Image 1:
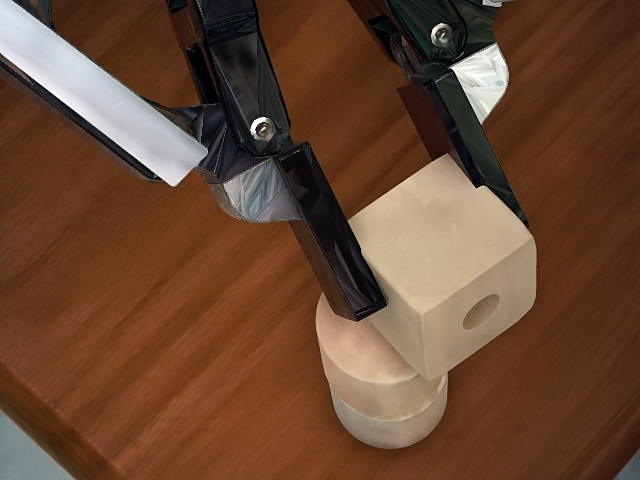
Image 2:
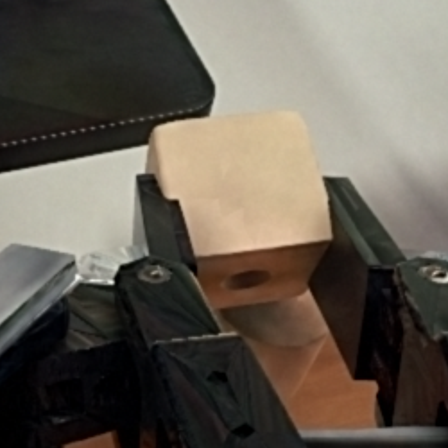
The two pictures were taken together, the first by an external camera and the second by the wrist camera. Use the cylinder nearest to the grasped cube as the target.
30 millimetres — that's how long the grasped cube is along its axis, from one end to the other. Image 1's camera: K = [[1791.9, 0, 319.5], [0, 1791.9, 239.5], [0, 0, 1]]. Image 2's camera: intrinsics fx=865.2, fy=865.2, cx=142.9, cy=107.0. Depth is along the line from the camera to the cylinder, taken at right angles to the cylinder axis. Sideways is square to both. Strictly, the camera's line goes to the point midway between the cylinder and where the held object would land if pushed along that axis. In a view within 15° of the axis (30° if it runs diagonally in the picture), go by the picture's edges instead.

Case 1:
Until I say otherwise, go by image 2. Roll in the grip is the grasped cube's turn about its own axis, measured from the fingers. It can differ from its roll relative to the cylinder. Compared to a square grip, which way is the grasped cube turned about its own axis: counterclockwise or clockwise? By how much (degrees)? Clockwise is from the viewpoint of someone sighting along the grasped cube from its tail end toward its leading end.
counterclockwise, 7.4°
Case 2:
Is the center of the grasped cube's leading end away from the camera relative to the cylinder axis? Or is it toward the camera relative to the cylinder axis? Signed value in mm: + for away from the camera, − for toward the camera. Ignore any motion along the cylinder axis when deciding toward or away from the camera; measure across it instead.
0
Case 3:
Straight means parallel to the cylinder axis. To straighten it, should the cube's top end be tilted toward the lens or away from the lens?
Away from the lens, 13.2 degrees.
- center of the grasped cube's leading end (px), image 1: (442, 304)
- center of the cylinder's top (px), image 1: (381, 319)
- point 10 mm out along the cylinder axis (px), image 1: (380, 305)
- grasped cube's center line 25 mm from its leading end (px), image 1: (436, 242)
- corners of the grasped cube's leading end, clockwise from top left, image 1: (348, 299), (455, 225), (537, 308), (428, 387)
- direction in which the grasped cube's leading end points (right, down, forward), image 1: [0.10, 0.53, 0.84]
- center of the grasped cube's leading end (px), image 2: (220, 244)
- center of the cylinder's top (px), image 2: (273, 285)
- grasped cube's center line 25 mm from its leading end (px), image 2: (239, 191)
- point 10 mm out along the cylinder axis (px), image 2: (284, 258)
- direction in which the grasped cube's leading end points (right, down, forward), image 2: [-0.06, 0.53, 0.85]
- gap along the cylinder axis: 7 mm
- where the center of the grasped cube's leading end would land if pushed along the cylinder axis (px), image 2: (215, 261)
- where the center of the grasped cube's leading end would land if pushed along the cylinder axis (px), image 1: (441, 313)
